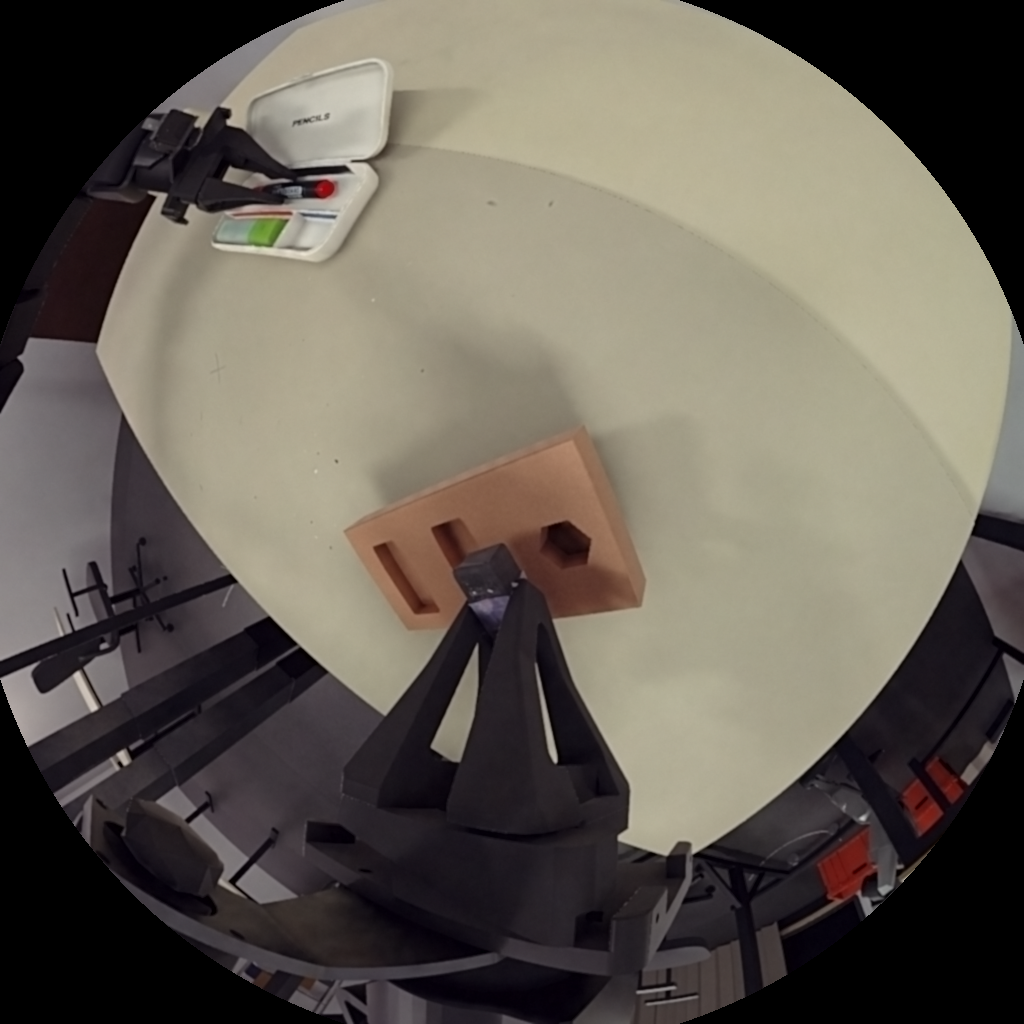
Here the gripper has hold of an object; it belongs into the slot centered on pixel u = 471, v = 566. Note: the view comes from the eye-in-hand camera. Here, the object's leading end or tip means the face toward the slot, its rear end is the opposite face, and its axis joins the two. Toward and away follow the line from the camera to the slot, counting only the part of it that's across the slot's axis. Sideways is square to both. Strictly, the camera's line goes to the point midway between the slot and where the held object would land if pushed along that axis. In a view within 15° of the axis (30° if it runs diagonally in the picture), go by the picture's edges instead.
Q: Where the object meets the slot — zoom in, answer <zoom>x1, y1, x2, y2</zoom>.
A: <zoom>400, 450, 740, 790</zoom>
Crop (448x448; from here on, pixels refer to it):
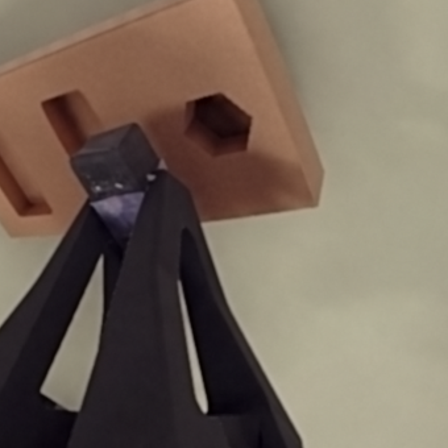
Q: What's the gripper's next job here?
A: Tilt the object's rear end 4° left and 4° away from the camera, pivoting on its leading end. Move the object 19.1 mm left and 18.2 mm away from the camera. Then slide it straight in.
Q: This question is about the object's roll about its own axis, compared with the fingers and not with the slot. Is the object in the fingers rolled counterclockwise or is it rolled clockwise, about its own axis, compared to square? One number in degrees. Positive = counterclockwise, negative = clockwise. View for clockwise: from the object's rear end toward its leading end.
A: 0
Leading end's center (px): (149, 187)
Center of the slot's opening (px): (93, 153)
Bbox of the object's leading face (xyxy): [93, 121, 205, 243]
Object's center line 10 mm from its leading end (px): (138, 210)
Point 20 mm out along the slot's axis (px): (61, 191)
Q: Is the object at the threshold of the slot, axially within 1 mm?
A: No
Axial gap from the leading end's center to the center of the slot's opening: 14.6 mm
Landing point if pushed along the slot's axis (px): (169, 157)
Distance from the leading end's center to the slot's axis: 26.4 mm
